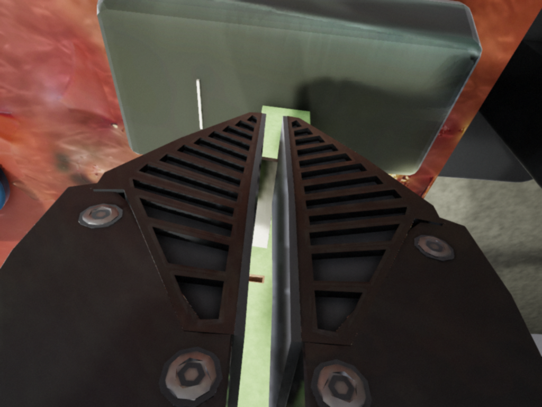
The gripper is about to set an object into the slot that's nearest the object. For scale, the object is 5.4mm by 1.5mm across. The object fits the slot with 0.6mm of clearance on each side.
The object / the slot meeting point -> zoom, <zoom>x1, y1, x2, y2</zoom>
<zoom>160, 170, 310, 320</zoom>
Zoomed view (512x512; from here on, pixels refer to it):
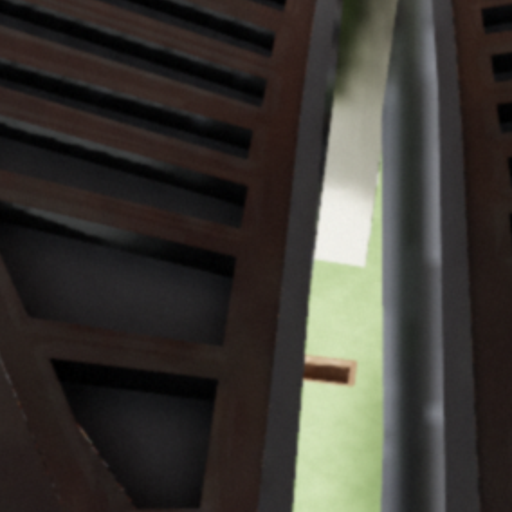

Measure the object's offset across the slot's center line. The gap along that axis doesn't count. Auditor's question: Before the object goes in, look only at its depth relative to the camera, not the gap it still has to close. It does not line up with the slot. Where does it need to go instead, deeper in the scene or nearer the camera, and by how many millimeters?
Nearer the camera, 5.5 mm

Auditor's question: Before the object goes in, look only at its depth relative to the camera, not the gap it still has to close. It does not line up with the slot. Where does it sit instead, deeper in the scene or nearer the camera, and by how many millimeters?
Deeper in the scene, 5.5 mm

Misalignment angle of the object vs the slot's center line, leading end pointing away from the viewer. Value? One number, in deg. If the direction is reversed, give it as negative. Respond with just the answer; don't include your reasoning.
-5

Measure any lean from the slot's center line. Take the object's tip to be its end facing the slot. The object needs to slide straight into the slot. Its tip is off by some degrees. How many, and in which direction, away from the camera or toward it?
5 degrees, toward the camera.

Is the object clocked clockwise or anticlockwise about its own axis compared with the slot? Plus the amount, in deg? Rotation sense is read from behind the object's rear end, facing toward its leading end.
3° clockwise

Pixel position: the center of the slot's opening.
(319, 369)

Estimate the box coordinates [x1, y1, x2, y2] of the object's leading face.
[311, 248, 367, 268]

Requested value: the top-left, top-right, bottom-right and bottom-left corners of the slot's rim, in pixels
(289, 354), (351, 362), (348, 384), (286, 376)

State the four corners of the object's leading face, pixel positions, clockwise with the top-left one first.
(314, 248), (367, 256), (365, 268), (311, 259)

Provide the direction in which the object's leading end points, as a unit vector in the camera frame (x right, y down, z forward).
[-0.10, 0.75, 0.65]

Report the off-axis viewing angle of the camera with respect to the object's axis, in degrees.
42

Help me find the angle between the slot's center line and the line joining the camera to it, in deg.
31

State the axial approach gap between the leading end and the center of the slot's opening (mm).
12.2

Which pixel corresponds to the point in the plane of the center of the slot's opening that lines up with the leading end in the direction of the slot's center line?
(331, 325)

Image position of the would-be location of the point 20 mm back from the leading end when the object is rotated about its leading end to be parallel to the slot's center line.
(355, 121)

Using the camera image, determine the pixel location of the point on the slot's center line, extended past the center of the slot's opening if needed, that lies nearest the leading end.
(326, 302)
